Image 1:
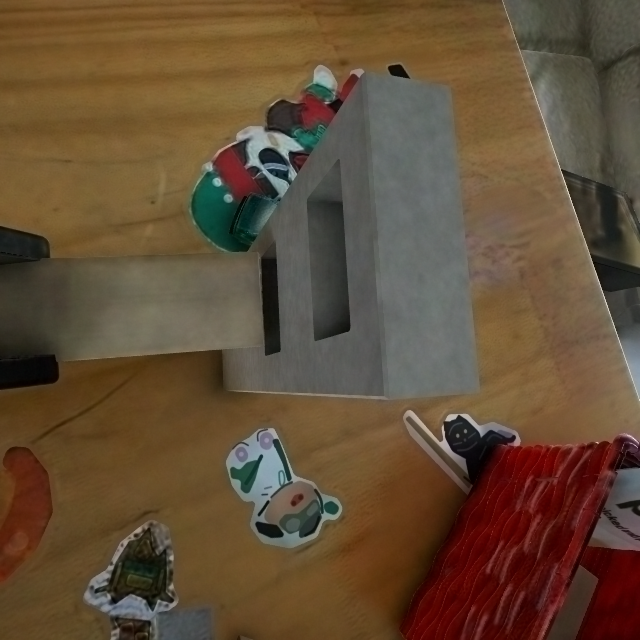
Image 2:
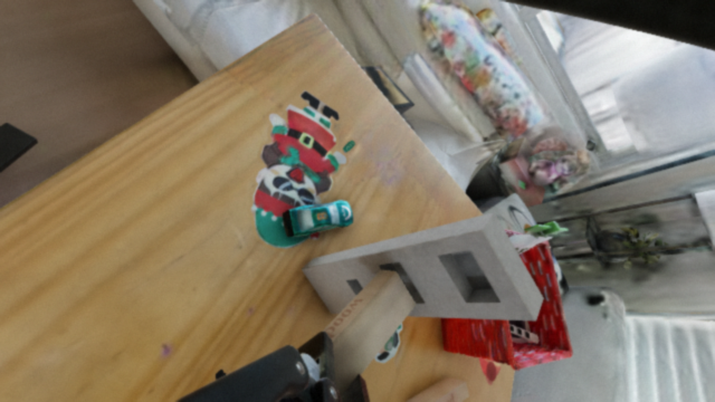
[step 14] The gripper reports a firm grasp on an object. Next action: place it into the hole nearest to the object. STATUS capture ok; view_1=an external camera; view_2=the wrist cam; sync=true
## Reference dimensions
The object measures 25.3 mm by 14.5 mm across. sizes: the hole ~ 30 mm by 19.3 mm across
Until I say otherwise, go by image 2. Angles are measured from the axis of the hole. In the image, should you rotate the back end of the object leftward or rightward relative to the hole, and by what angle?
Rightward, 2°
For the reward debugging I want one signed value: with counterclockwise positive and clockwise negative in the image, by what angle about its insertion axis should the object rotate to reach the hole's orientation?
6°
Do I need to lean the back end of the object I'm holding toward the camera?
Yes.
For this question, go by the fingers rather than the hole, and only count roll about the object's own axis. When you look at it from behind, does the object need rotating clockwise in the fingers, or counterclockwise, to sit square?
counterclockwise
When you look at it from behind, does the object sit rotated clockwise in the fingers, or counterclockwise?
clockwise
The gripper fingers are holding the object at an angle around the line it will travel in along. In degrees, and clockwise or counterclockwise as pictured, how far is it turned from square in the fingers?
4 degrees, clockwise
